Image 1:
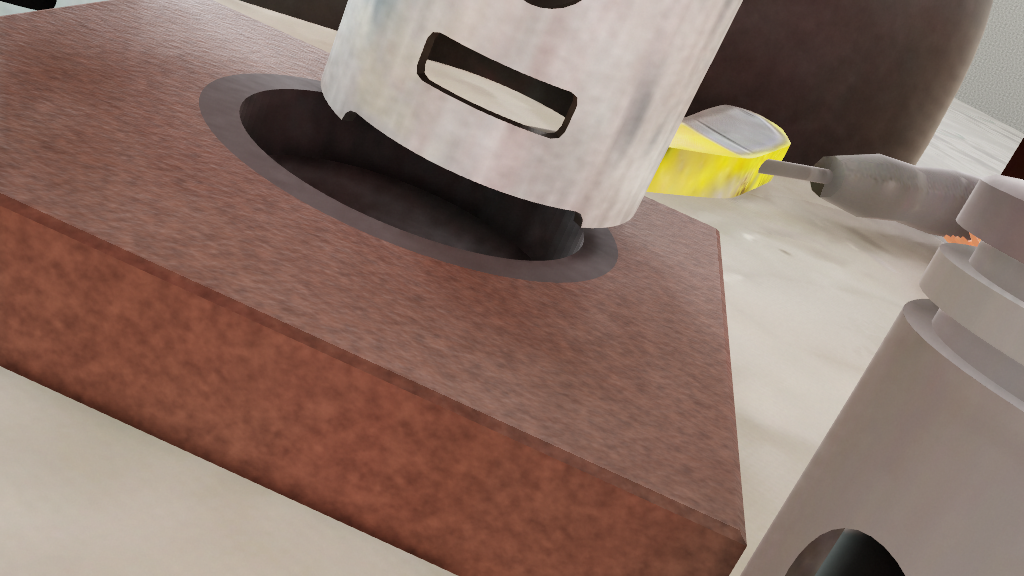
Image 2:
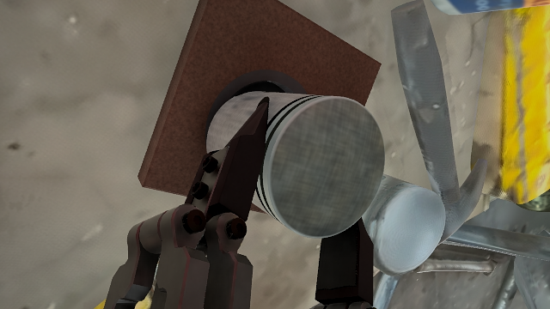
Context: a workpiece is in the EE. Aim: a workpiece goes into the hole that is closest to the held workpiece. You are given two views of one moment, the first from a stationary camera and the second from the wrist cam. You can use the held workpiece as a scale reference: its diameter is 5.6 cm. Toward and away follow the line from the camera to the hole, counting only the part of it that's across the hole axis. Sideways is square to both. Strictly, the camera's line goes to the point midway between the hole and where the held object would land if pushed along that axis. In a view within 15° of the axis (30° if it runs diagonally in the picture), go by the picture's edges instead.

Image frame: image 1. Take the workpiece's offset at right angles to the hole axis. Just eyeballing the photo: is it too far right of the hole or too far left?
It's too far right.
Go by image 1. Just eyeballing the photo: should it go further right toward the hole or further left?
It should go further left.
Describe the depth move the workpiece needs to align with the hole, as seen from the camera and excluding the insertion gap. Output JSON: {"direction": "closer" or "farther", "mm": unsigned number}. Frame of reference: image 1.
{"direction": "closer", "mm": 5.9}
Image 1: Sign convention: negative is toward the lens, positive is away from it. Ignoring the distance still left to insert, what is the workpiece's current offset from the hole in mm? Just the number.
5.9
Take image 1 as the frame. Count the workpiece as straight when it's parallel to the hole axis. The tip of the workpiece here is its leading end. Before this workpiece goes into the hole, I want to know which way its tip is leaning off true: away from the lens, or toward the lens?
Away from the lens
